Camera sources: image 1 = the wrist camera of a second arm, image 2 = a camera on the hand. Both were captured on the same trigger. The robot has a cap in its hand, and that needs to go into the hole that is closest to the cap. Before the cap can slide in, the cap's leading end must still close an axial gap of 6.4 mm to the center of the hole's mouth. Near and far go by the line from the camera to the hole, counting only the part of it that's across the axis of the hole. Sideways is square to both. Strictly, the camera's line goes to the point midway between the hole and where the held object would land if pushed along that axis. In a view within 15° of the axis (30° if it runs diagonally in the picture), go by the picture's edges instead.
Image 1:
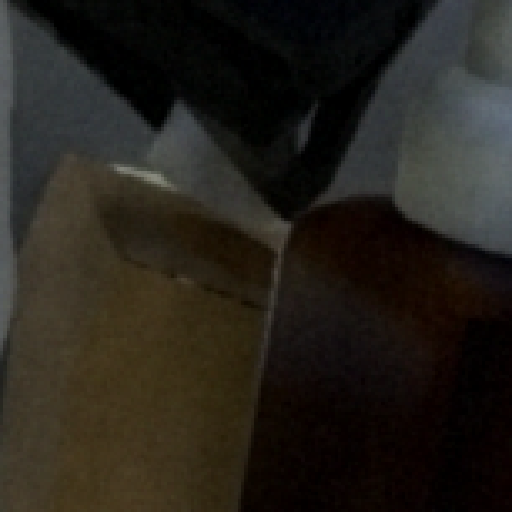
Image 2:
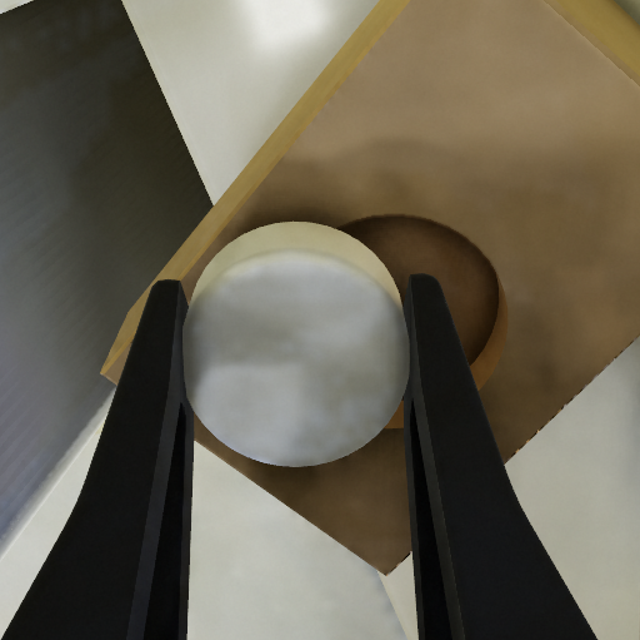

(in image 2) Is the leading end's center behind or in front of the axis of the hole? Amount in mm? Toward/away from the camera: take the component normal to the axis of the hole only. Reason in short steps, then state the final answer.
Image 2: leading end at (295,327), hole at (390,326)
Image 1: leading end at (210,194), hole at (240,254)
Let g be the gap along the axis, d the offset away from image 2's camera, and s the offset to the right in image 2
s ≈ -13.6 mm
In image 2 it looks -1.6 mm out along the axis: 0.4 g + 0.91 d + 0.1 s = -1.6
In image 1 it looks 8.3 mm out along the axis: 0.97 g - 0.24 d - 0.11 s = 8.3
Solving: g = 6.3 mm, d = -3.0 mm
So: in front, 3.0 mm
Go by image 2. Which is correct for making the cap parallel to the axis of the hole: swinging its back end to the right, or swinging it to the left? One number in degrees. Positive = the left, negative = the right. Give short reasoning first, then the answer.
Leading end at (295,327)
10 mm back along its center line: (294,351)
If it were straight, that would be at (293,356)
The difference has a component of 1.5 px to the right
At about 7.53 px/mm, that's 1.5 / 7.53 = 0.2 mm
Its back end leans asin(0.2 / 10) = 1° that way, so its leading end points to the left
So: +1
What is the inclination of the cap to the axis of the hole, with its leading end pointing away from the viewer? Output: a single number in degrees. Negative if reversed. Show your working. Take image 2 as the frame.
Leading end at (295,327)
10 mm back along its center line: (294,351)
If it were straight, that would be at (293,356)
The difference has a component of 5.7 px toward the viewer
At about 6.86 px/mm, that's 5.7 / 6.86 = 0.8 mm
Its back end leans asin(0.8 / 10) = 5° that way, so its leading end points away from the viewer
So: +5
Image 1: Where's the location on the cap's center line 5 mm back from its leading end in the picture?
(221,173)
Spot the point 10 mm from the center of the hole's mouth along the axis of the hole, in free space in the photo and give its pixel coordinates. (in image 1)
(261,211)
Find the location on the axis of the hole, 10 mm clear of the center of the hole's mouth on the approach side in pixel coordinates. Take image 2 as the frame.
(394,354)
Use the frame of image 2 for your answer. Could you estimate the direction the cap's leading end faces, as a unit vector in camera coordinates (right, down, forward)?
[0.04, -0.31, 0.95]
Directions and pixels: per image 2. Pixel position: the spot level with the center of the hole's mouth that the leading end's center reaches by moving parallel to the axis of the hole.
(297,309)
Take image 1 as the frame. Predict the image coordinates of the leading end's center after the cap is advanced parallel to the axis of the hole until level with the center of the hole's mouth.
(197,220)
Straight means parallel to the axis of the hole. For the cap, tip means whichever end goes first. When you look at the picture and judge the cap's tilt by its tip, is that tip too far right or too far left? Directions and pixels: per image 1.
The tip is too far left.
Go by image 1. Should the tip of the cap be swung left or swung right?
It should be swung right.
